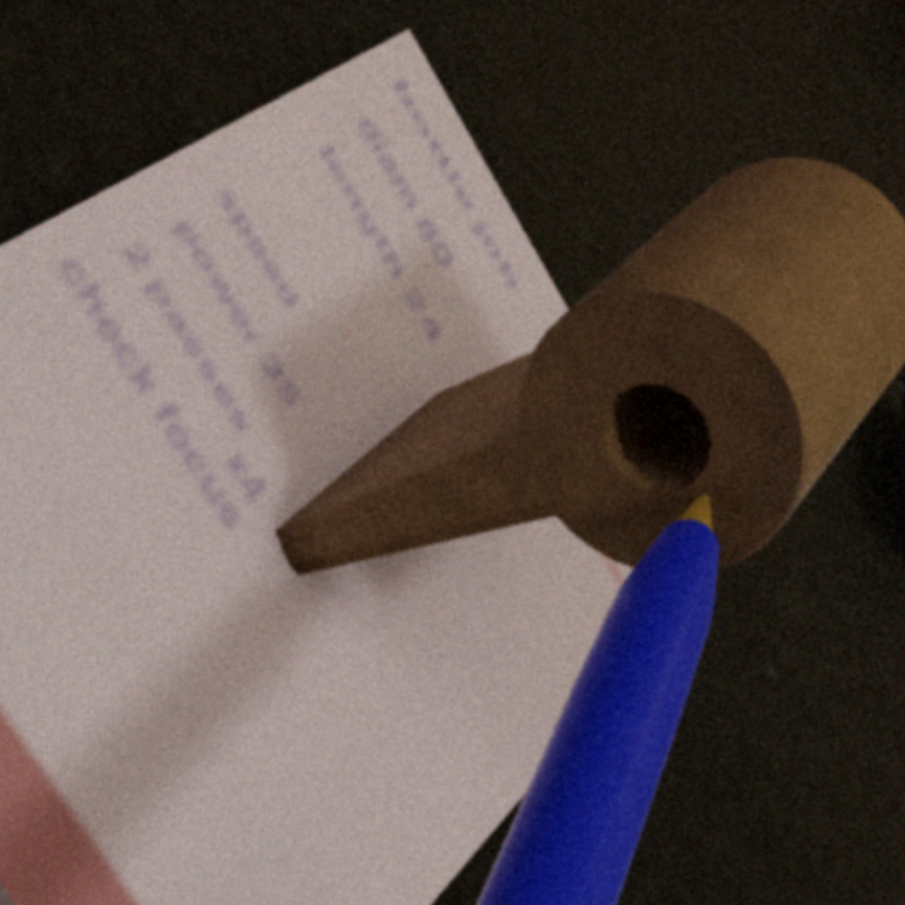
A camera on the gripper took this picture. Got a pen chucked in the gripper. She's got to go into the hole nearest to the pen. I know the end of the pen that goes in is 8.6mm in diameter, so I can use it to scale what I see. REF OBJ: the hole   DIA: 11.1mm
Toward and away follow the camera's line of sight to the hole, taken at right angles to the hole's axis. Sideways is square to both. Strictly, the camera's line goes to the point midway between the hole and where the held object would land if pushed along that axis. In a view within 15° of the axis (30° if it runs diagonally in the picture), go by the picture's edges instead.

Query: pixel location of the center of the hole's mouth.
(655, 438)

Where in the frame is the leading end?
(704, 499)

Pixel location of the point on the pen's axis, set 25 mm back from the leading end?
(657, 619)

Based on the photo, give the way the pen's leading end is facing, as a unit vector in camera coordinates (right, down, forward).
[0.31, -0.55, 0.77]

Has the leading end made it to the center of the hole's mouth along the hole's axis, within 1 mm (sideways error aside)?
yes

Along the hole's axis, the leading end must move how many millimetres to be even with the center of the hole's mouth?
0 mm

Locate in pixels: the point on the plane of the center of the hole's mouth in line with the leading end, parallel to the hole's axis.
(706, 497)

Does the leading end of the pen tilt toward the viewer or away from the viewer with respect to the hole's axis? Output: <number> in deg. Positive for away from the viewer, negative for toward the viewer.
7

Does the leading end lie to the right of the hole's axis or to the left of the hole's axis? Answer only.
right

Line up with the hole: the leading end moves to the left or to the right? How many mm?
7 mm left

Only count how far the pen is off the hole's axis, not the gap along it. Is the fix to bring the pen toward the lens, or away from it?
Toward the lens, 1 mm.

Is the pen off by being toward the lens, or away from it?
Away from the lens, 1 mm.

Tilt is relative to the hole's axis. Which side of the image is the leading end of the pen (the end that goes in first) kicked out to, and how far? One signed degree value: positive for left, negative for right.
8°
